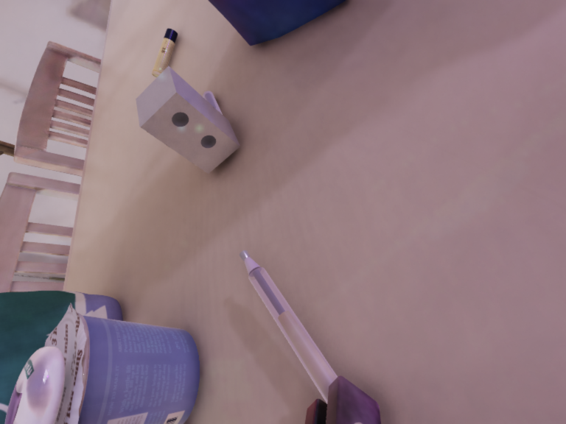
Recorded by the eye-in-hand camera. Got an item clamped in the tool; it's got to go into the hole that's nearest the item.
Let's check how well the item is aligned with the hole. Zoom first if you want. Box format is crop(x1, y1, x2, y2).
crop(80, 70, 350, 340)
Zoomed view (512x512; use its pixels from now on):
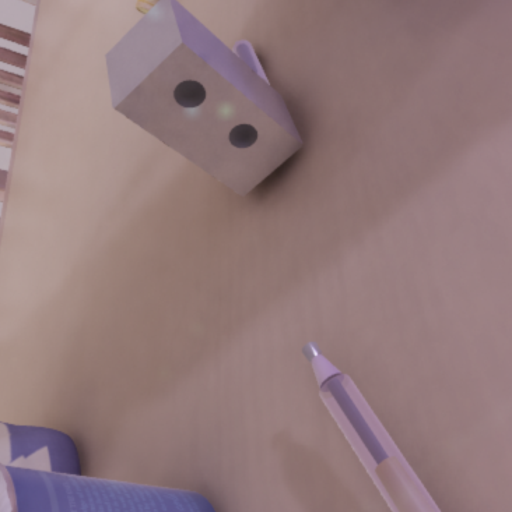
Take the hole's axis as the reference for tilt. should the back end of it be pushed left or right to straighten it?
left
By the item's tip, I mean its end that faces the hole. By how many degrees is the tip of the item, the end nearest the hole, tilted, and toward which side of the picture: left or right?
12° to the left
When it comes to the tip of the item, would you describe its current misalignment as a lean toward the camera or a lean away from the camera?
Toward
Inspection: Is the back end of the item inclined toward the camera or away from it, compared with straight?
The back end is inclined 2° away from the camera.
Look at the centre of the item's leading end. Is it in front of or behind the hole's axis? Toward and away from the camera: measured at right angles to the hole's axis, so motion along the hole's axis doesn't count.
In front
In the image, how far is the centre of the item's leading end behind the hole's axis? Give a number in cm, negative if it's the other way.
-0.42
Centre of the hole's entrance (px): [243, 136]
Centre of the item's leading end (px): [309, 347]
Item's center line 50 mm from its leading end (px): [397, 482]
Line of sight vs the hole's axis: 36°
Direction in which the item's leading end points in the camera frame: [-0.53, -0.64, 0.56]
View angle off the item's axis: 57°
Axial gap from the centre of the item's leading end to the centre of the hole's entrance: 11.76 cm
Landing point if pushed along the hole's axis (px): [234, 130]
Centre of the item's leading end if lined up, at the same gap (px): [320, 351]
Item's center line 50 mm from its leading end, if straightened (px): [361, 499]
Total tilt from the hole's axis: 12°
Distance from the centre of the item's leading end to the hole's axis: 0.50 cm
